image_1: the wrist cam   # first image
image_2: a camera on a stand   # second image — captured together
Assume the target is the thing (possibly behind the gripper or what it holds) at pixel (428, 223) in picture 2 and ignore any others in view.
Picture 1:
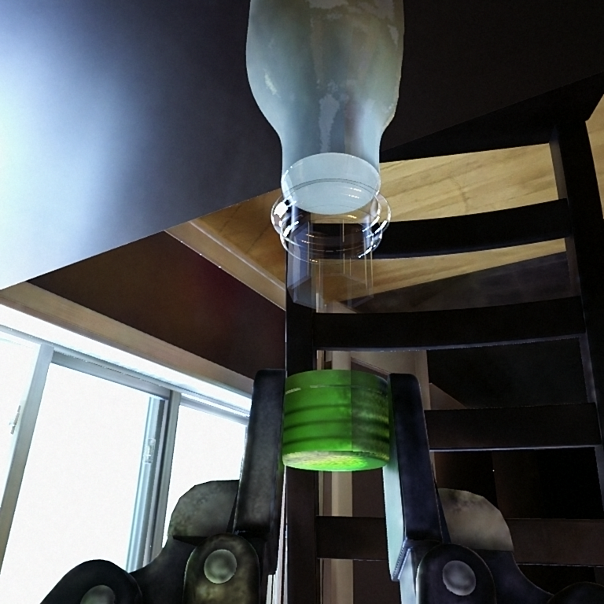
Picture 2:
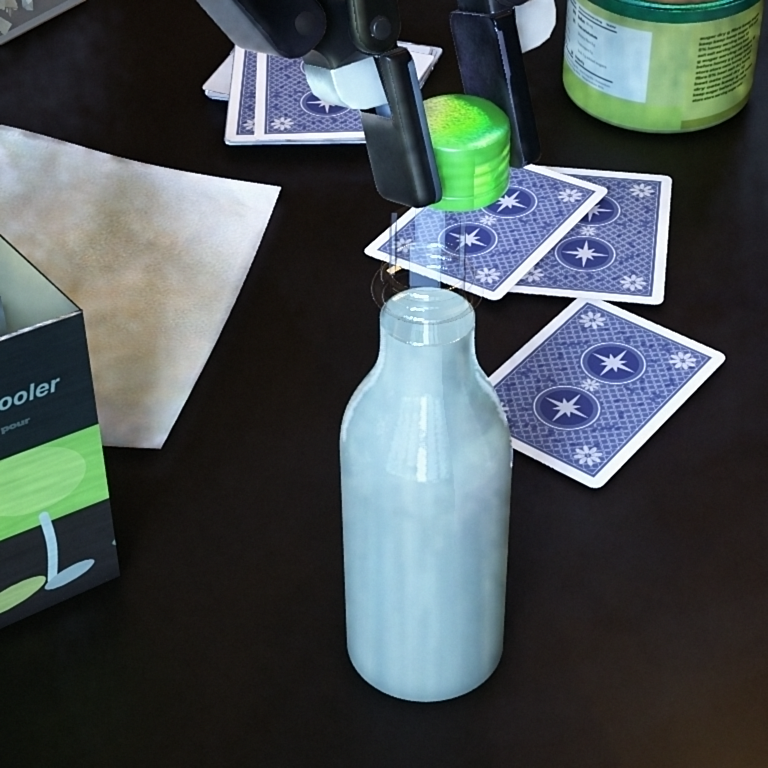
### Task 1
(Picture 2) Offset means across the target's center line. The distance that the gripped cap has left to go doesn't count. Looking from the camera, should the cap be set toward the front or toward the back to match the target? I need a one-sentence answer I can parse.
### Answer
It should be set toward the back.
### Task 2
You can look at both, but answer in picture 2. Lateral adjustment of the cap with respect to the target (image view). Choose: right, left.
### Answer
Left
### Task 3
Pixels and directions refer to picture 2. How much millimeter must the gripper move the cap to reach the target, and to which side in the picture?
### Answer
6.9 mm to the left
